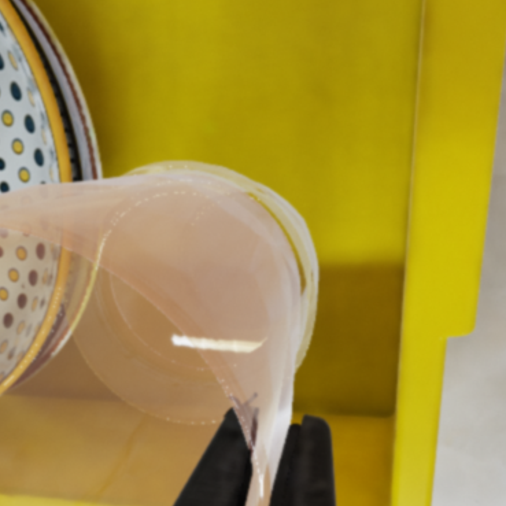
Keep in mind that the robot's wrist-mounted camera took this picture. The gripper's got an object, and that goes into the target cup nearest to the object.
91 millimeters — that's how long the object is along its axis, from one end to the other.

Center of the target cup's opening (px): [182, 302]
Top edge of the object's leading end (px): [186, 173]
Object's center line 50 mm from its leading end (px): [123, 360]
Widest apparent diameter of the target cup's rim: 256 px
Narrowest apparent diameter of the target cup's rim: 233 px
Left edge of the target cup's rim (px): [67, 296]
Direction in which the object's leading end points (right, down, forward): [0.26, -0.49, 0.83]
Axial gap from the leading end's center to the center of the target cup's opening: 0.0149 m
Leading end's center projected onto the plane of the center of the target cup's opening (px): [209, 277]
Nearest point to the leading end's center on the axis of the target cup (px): [167, 313]
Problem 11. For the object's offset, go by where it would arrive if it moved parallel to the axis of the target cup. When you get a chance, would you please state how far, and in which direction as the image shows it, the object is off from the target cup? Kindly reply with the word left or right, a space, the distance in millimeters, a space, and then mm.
right 9.0 mm
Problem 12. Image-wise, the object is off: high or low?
High
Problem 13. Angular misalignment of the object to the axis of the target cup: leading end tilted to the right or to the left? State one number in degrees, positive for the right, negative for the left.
2
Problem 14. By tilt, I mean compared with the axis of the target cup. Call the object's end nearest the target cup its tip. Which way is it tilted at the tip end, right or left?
right
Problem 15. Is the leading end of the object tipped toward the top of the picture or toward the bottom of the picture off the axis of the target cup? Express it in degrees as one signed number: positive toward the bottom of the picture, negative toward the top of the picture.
-9
